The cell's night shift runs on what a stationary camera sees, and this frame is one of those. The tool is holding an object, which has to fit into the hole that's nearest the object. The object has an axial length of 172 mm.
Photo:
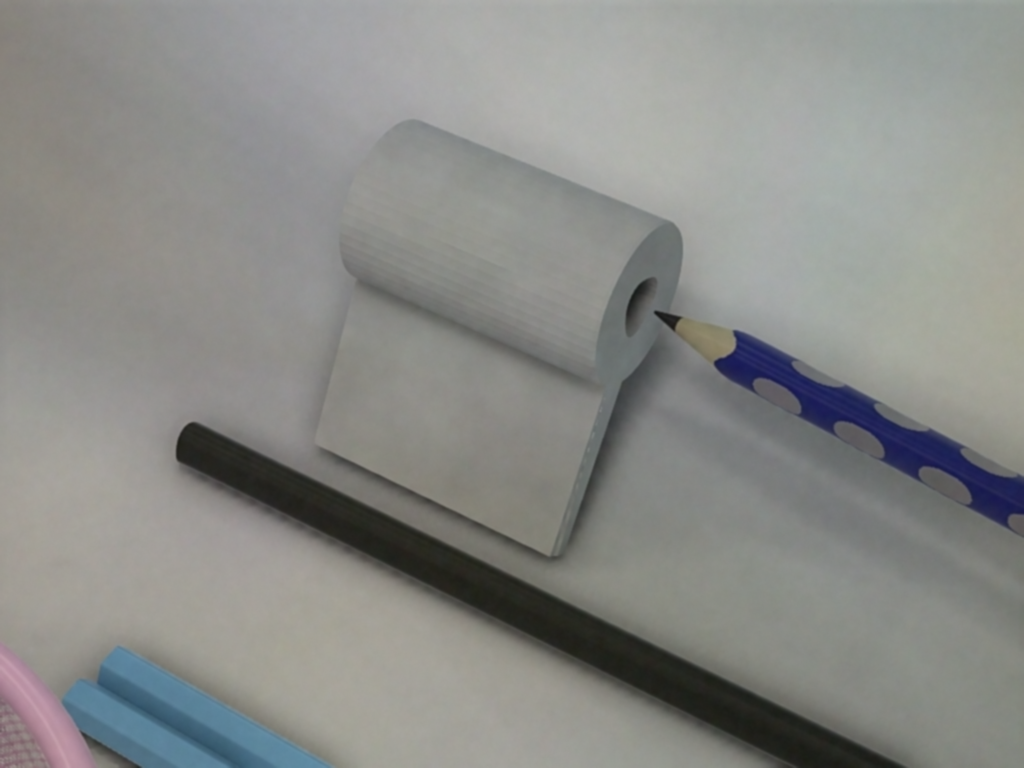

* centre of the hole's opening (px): [640, 305]
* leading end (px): [654, 311]
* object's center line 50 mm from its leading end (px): [945, 465]
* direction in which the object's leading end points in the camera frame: [-0.75, -0.43, 0.50]
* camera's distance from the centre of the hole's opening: 31.8 cm
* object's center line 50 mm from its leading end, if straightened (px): [971, 445]
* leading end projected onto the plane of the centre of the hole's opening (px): [639, 305]

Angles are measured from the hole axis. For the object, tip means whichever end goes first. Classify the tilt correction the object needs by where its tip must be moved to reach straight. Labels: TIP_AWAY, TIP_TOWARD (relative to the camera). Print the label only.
TIP_TOWARD

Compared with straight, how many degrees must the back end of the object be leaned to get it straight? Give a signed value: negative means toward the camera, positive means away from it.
+8°

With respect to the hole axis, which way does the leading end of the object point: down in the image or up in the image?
up

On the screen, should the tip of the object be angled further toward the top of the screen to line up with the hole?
No

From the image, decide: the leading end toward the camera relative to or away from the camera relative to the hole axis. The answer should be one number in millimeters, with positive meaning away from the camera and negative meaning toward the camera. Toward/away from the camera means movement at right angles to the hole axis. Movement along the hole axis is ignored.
0
